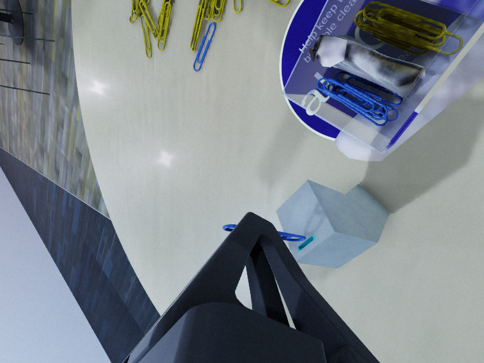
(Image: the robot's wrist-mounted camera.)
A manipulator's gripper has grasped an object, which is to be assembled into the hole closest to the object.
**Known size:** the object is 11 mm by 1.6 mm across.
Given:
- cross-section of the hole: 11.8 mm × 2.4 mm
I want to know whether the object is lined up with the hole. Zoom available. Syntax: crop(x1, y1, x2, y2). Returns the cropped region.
crop(250, 190, 350, 290)
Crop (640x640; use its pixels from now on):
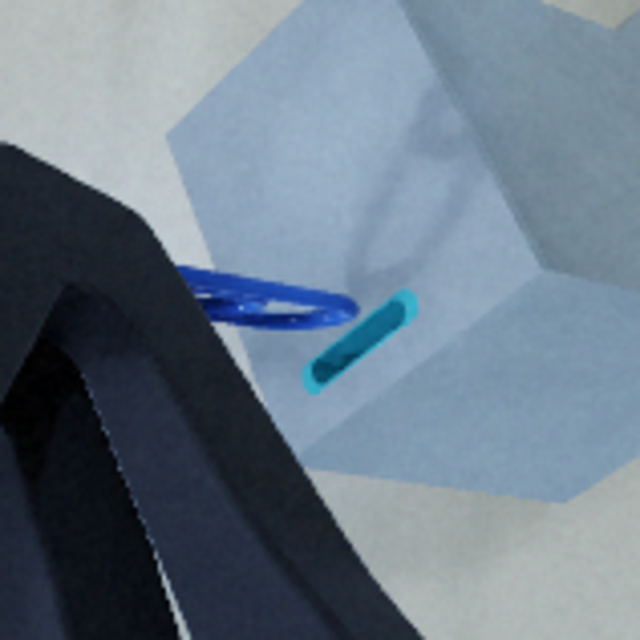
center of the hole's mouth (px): (357,342)
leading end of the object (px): (337,318)
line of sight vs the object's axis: 42.7°
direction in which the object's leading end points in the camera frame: [0.82, 0.24, 0.52]
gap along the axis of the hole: 2.0 mm
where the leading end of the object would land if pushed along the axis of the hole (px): (354,321)
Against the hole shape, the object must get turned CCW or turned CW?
CCW
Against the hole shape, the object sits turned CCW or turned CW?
CW
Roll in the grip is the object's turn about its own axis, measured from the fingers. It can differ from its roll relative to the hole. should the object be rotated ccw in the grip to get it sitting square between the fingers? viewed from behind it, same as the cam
yes
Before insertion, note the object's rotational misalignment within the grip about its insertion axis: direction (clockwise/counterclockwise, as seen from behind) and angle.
Clockwise, 27.0°
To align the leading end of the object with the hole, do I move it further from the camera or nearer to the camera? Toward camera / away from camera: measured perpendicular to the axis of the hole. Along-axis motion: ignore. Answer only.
nearer
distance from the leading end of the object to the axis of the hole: 1.9 mm
